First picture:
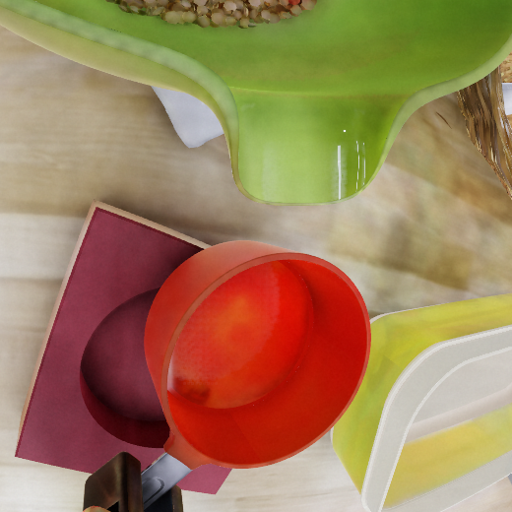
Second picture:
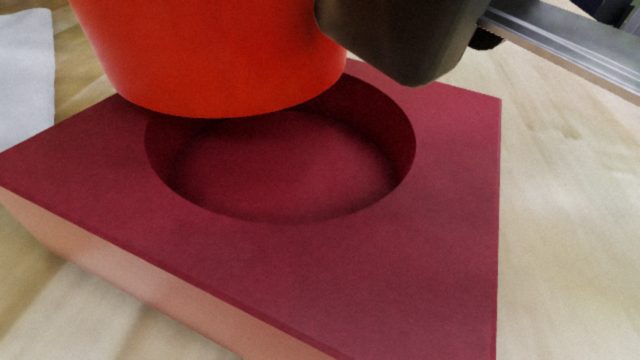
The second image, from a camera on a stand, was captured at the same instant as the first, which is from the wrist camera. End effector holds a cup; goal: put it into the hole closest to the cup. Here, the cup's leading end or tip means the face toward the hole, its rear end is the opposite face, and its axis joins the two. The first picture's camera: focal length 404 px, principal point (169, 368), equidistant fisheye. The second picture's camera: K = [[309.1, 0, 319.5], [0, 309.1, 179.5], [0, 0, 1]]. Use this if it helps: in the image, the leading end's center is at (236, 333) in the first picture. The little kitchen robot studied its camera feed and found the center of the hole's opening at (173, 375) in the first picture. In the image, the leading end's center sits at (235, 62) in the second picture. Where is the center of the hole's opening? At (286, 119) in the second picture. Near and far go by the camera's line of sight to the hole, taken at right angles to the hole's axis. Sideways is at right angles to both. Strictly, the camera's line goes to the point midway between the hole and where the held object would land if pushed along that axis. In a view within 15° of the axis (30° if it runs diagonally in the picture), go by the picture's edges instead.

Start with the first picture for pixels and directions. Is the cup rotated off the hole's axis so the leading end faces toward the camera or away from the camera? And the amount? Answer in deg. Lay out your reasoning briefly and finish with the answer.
Leading end at (236, 333)
30 mm back along its center line: (272, 367)
If it were straight, that would be at (268, 372)
The difference has a component of 1.9 px toward the camera
At about 2.51 px/mm, that's 1.9 / 2.51 = 0.8 mm
Its rear end leans asin(0.8 / 30) = 2° that way, so its leading end points away from the camera
Answer: Away, 2°
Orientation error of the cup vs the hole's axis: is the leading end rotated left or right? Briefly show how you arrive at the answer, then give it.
Leading end at (236, 333)
30 mm back along its center line: (272, 367)
If it were straight, that would be at (268, 372)
The difference has a component of 5.6 px right
At about 3.16 px/mm, that's 5.6 / 3.16 = 1.8 mm
Its rear end leans asin(1.8 / 30) = 3° that way, so its leading end points left
Answer: Left
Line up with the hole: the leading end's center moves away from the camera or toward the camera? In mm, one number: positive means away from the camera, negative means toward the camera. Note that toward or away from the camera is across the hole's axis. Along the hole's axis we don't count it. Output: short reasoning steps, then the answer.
The first picture: leading end at (236, 333), hole at (173, 375)
The second picture: leading end at (235, 62), hole at (286, 119)
Let g be the gap along the axis, d the offset away from the first picture's camera, and s the offset to the right in the first picture
s ≈ 28.9 mm
In the first picture it looks -5.0 mm out along the axis: 0.54 g + 0.83 d - 0.14 s = -5.0
In the second picture it looks 17.6 mm out along the axis: 0.83 g + 0.25 d + 0.5 s = 17.6
Solving: g = 5.2 mm, d = -4.5 mm
Answer: 4.5
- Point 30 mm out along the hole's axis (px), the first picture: (192, 420)
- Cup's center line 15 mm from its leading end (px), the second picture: (227, 10)
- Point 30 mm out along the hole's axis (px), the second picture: (287, 2)
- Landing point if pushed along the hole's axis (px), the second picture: (236, 76)
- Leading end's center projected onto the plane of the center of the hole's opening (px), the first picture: (231, 328)
